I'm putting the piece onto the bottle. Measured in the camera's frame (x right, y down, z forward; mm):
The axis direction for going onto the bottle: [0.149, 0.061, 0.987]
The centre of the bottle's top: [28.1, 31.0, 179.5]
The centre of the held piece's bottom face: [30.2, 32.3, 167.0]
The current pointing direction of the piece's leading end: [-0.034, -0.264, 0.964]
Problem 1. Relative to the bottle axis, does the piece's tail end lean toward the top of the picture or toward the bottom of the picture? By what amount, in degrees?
Down, 19°

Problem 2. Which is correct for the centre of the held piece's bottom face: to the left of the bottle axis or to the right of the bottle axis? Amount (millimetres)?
Right, 4 mm

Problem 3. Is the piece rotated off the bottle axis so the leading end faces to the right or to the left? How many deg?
Left, 10°

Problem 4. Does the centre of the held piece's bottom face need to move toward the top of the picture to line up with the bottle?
Yes
